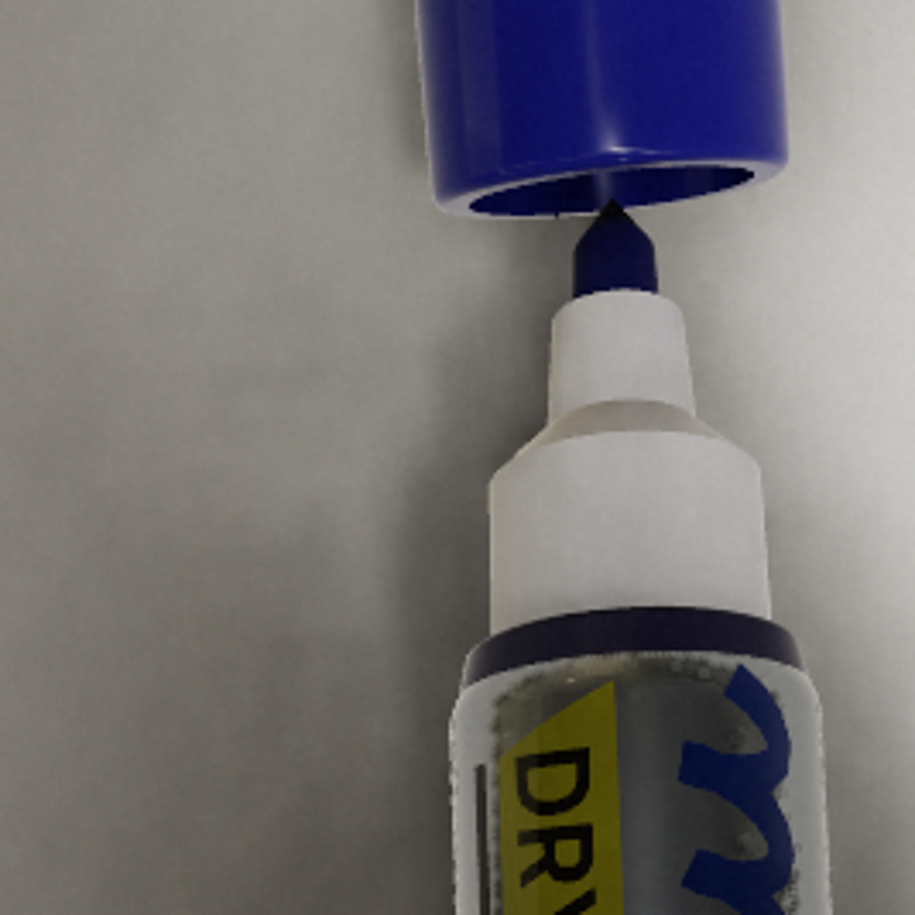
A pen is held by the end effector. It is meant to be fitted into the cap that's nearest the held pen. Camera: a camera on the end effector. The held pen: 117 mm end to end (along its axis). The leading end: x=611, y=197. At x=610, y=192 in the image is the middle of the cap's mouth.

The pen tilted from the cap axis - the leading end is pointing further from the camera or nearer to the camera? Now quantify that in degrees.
further, 23°

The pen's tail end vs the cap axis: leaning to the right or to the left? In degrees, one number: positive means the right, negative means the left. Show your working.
Leading end at x=611, y=197
30 mm back along its center line: x=635, y=745
If it were straight, that would be at x=652, y=742
The difference has a component of 16.6 px to the left
At about 17.73 px/mm, that's 16.6 / 17.73 = 0.9 mm
Its tail end leans asin(0.9 / 30) = 2° that way, so its leading end points to the right
Answer: -2
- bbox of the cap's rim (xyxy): [469, 165, 753, 215]

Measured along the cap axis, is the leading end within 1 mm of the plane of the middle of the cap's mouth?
yes
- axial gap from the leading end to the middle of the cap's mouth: 0.2 mm
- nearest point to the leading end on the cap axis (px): x=611, y=196
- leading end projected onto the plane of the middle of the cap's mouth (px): x=611, y=192
